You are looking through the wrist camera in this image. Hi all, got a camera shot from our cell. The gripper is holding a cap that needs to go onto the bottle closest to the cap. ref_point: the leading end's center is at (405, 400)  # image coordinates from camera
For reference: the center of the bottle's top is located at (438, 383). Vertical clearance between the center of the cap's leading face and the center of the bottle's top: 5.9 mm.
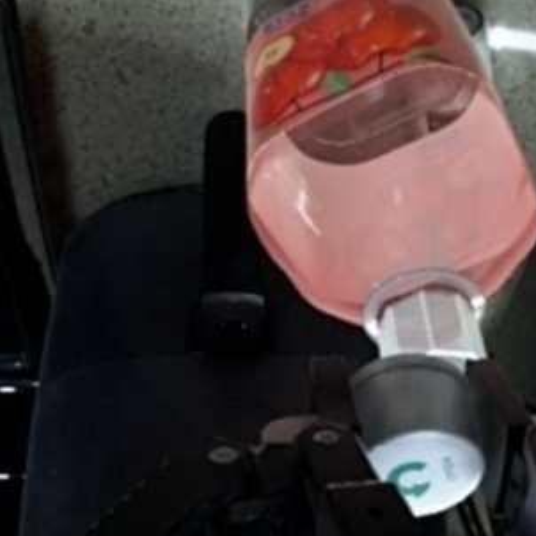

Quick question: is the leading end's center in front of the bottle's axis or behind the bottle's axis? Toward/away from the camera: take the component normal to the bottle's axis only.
in front

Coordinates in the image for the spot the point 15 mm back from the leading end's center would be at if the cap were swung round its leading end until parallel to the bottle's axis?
(413, 455)

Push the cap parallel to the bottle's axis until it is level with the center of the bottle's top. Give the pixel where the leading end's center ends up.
(401, 380)

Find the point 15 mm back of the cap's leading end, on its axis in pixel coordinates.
(413, 448)

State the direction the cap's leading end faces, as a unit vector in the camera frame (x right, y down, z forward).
[0.00, -0.71, 0.71]

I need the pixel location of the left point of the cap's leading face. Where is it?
(340, 413)

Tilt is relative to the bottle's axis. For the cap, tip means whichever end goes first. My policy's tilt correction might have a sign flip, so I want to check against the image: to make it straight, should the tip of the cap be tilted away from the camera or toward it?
The tip should be tilted toward the camera.

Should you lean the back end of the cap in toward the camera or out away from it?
away

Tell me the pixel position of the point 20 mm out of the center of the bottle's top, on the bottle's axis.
(451, 453)

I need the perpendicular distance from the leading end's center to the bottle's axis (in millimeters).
9.3
